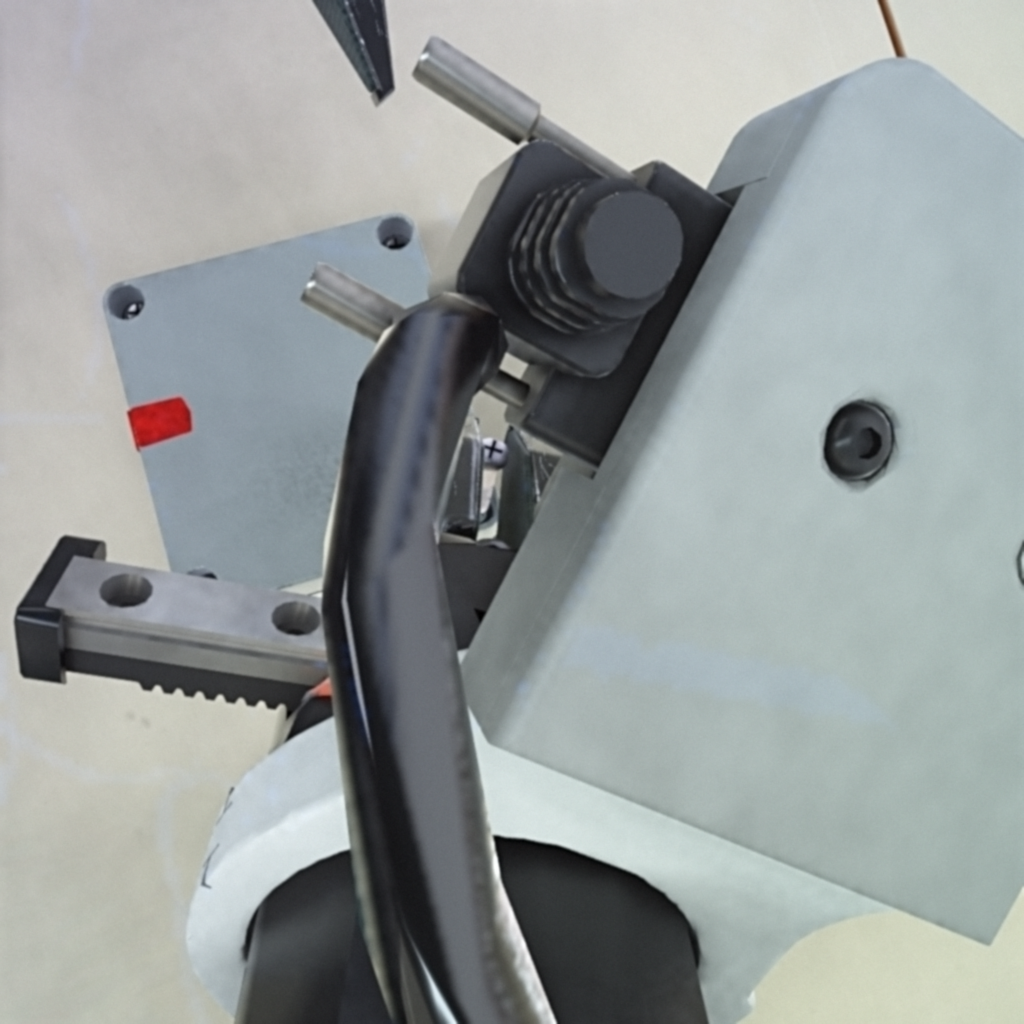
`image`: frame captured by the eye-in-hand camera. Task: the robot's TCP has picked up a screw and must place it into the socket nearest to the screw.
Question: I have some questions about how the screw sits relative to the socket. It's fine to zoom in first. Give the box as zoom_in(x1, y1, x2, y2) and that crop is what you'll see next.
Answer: zoom_in(440, 440, 550, 550)
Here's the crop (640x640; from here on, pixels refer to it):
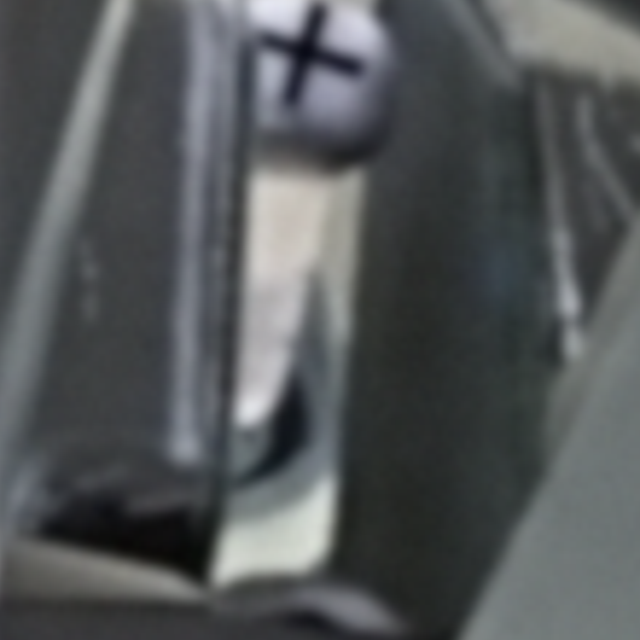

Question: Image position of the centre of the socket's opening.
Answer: [218, 387]

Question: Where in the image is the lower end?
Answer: [223, 388]

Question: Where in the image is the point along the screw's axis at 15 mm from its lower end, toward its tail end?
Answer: [272, 186]

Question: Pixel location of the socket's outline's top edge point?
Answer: [219, 282]

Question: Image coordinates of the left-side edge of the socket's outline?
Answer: [111, 386]

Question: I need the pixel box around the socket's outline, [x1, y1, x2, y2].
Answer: [114, 282, 322, 492]

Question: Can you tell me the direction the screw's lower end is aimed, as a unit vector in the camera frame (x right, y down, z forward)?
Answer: [-0.15, 0.48, 0.87]

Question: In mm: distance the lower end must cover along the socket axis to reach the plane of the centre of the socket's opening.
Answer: Unclear when looking along the axis: probably 0 to 10 mm. A side view would settle it.

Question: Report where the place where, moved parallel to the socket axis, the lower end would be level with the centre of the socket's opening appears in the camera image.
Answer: [221, 398]

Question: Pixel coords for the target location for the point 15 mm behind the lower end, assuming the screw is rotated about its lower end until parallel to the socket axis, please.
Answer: [234, 322]

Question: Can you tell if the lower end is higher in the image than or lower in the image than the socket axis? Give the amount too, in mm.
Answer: 0 mm

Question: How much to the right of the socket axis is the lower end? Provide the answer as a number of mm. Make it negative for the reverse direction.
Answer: 0

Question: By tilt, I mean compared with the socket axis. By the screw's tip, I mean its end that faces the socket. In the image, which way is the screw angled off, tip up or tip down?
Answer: Tip down

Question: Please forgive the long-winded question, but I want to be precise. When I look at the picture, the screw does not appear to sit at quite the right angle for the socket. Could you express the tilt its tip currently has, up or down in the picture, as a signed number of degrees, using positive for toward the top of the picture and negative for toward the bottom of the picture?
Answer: -20.0°

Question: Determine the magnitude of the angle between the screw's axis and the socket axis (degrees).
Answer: 20.7
